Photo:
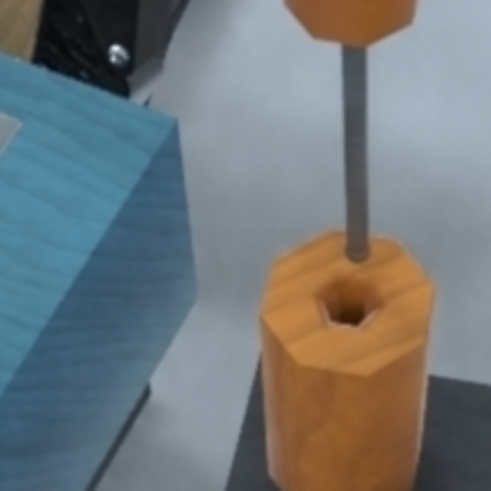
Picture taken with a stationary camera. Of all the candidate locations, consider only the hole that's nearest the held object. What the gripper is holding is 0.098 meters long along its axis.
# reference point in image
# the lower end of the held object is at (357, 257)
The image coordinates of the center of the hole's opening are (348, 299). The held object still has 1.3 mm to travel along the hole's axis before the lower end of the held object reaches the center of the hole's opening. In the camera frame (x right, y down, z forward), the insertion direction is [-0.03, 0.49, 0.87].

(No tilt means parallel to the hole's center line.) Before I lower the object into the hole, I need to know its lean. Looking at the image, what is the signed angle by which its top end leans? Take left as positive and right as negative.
1.5°

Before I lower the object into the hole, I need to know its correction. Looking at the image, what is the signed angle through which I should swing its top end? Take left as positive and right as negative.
-1.5°

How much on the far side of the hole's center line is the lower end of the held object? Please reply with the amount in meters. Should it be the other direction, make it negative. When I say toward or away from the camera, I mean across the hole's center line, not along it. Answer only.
0.006

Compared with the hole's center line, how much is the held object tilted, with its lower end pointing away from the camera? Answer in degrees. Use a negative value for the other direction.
0.6

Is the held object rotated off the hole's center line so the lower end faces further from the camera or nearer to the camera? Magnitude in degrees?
0.6° further
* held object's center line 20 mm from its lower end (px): (356, 163)
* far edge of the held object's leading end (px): (358, 246)
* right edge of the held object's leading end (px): (371, 257)
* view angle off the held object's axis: 34.8°
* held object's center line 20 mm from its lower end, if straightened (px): (360, 162)
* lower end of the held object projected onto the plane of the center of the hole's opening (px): (357, 263)
